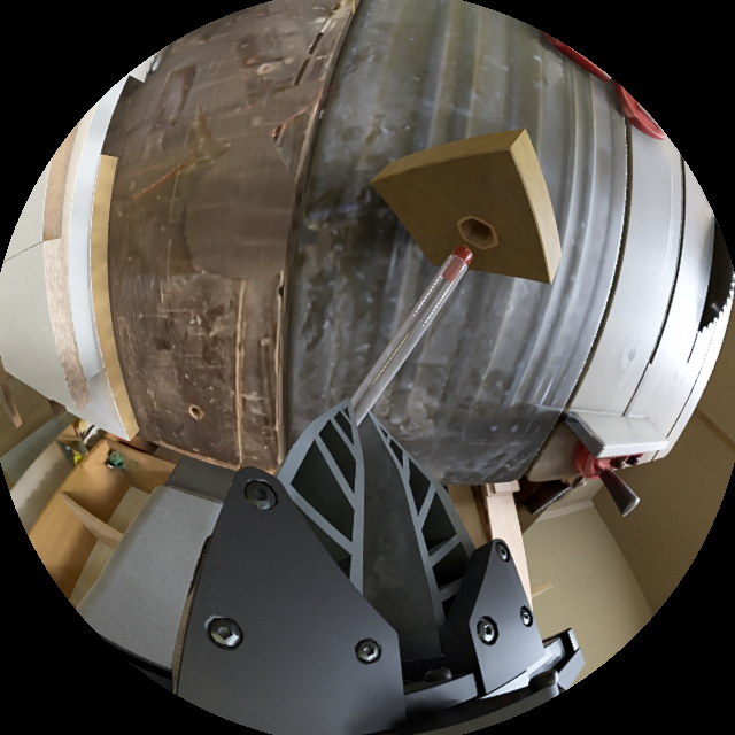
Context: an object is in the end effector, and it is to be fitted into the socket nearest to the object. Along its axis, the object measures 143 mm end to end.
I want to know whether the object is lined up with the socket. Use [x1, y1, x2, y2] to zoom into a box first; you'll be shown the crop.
[370, 180, 520, 330]
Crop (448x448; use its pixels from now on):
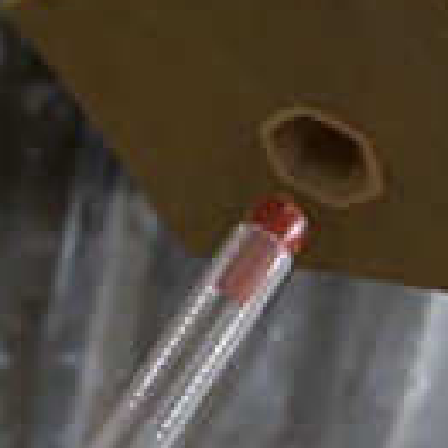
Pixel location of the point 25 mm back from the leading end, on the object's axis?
[176, 374]
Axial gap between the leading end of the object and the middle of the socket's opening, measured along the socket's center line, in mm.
8 mm
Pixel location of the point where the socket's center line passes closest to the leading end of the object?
[294, 198]
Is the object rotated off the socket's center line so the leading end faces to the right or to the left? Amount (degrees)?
0°
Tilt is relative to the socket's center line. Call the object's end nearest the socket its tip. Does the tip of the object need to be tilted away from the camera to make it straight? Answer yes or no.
yes
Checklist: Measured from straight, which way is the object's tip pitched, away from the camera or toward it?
The tip is pitched 12° toward the camera.
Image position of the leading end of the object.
[287, 208]
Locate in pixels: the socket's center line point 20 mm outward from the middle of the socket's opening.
[247, 270]
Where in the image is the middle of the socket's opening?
[320, 158]
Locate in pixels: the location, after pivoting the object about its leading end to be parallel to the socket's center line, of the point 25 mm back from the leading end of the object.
[185, 363]
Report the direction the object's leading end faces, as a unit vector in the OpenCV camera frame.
[0.56, -0.81, -0.16]
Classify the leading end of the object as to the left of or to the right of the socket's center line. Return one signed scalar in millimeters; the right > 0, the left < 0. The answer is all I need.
0
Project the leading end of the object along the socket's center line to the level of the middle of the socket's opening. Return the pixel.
[313, 168]
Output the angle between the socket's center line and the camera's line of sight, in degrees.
49°
